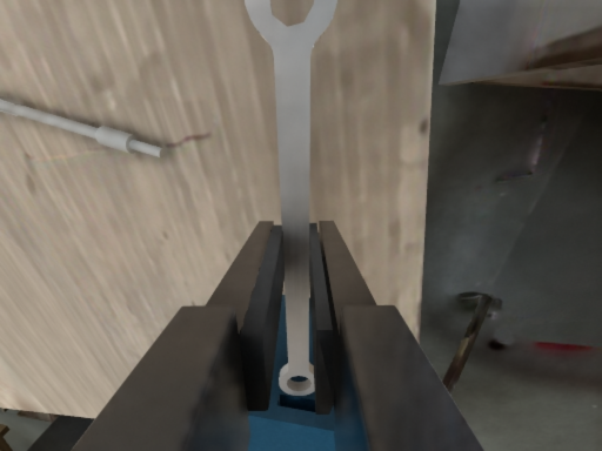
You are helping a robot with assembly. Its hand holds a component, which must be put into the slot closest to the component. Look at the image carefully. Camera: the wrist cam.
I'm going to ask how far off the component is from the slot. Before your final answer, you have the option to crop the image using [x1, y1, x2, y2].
[210, 261, 400, 451]
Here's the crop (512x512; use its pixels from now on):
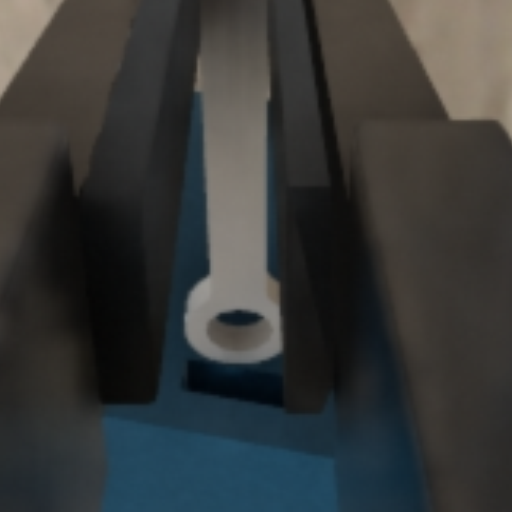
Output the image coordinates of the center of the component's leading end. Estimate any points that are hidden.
(240, 351)
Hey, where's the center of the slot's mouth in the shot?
(236, 383)
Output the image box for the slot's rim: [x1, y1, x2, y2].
[179, 358, 292, 409]
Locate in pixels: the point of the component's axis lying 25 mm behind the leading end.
(236, 230)
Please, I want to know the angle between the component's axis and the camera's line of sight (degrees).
32°
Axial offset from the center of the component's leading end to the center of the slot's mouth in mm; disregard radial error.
2.8 mm
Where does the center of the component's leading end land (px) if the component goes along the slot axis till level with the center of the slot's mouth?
(240, 363)
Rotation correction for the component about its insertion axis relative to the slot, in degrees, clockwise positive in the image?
+9
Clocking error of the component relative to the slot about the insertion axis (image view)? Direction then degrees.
CCW 9 deg
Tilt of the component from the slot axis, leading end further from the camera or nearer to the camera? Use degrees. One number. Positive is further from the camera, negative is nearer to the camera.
1
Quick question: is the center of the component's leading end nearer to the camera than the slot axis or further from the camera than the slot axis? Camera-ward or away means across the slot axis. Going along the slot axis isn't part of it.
further
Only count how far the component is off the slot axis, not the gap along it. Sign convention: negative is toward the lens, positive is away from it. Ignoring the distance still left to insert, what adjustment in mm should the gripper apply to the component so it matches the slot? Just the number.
-2.8
